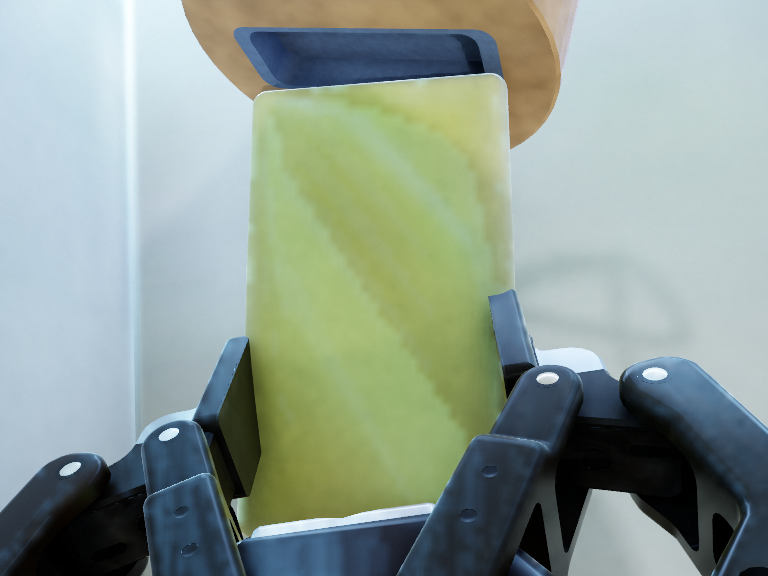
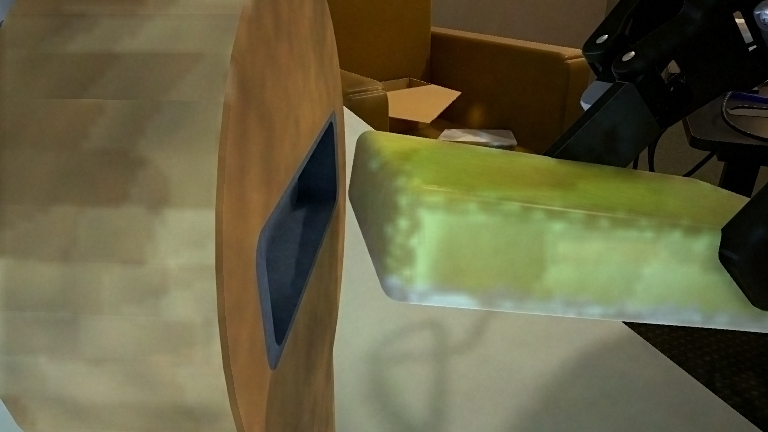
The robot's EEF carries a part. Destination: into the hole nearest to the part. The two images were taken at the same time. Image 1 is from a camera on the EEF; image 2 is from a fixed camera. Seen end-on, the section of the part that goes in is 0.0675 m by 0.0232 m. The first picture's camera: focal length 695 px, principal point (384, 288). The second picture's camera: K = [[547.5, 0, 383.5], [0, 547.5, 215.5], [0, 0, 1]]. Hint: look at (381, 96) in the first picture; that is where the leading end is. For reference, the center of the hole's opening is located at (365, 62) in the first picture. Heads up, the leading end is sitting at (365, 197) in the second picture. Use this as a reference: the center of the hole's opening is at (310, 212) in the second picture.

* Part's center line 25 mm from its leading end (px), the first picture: (381, 183)
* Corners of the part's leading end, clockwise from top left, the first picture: (254, 87), (502, 67), (501, 104), (277, 121)
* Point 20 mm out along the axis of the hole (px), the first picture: (346, 121)
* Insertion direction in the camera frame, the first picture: [0.26, -0.91, 0.31]
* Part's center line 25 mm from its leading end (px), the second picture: (465, 209)
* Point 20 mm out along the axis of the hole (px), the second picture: (400, 214)
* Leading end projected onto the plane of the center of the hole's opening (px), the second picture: (317, 196)
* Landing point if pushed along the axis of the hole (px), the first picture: (392, 62)
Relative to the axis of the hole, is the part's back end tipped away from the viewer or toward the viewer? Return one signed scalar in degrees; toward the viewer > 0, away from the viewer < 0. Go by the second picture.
-16.5
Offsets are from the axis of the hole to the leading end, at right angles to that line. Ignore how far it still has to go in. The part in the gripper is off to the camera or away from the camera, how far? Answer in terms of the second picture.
Away from the camera, 7 mm.
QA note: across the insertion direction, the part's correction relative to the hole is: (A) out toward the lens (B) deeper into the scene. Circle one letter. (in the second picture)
A
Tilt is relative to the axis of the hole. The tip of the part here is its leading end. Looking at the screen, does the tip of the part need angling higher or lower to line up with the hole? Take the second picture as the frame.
Lower
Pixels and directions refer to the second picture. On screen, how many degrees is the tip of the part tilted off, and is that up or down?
5.2°, up
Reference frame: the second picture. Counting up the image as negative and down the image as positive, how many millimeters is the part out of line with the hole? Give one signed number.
-4 mm
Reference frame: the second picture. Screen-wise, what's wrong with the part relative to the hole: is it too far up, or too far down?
It's too far up on the screen.
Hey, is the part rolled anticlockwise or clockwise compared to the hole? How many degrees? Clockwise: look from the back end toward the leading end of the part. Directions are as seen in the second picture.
9.1 deg clockwise
